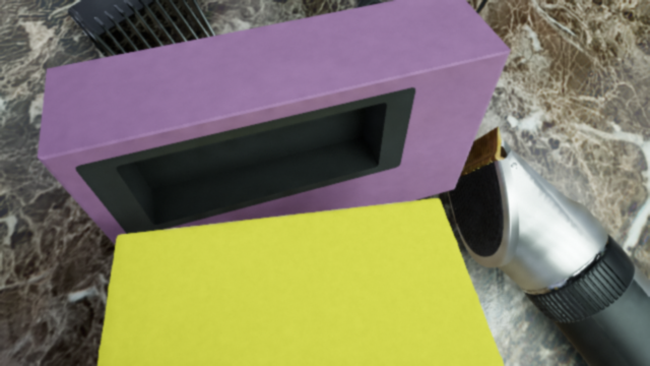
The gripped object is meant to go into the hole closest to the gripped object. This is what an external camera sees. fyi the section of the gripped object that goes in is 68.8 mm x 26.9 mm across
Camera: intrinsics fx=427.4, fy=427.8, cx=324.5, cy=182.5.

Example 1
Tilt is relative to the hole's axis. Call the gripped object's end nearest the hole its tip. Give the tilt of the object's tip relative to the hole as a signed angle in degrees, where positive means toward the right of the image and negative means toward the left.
+8°

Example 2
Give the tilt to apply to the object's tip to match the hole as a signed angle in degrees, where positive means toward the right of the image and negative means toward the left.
-8°

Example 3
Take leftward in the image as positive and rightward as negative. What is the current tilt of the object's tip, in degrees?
-8°

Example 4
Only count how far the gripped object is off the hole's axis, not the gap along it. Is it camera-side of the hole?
Yes.

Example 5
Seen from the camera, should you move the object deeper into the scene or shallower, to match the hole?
Deeper

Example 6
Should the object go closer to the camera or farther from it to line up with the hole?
Farther

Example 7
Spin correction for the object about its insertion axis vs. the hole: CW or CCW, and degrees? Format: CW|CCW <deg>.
CCW 3

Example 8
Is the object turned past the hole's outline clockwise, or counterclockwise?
clockwise
